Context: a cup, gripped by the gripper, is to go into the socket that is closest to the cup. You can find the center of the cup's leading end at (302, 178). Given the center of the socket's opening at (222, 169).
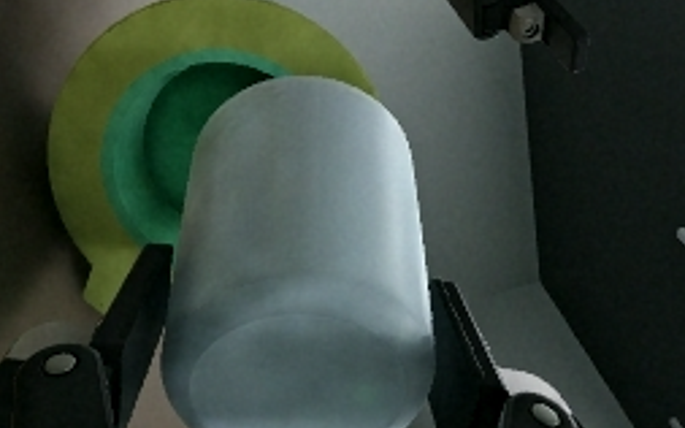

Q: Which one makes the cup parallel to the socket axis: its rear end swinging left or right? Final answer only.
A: Left

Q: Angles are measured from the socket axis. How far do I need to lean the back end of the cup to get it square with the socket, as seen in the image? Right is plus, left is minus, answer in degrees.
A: -4.5°

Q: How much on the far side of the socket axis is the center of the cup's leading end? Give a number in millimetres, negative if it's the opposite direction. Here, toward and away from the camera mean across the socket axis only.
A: -10.5

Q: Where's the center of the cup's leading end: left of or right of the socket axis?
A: Right

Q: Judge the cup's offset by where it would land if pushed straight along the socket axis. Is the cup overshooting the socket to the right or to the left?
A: right

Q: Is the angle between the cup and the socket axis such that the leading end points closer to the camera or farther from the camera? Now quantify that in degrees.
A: 13.9 degrees closer

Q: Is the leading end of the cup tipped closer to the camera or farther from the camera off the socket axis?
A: Closer
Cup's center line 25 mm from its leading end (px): (301, 221)
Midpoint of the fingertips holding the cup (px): (299, 282)
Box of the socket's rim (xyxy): [113, 62, 328, 268]
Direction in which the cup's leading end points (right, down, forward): [-0.03, -0.44, 0.90]

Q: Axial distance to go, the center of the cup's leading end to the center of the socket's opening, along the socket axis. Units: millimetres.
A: Can't tell exactly at this size: probably 3 to 23 mm. A closer look would help.
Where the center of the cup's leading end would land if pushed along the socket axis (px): (303, 166)
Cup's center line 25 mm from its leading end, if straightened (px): (301, 203)
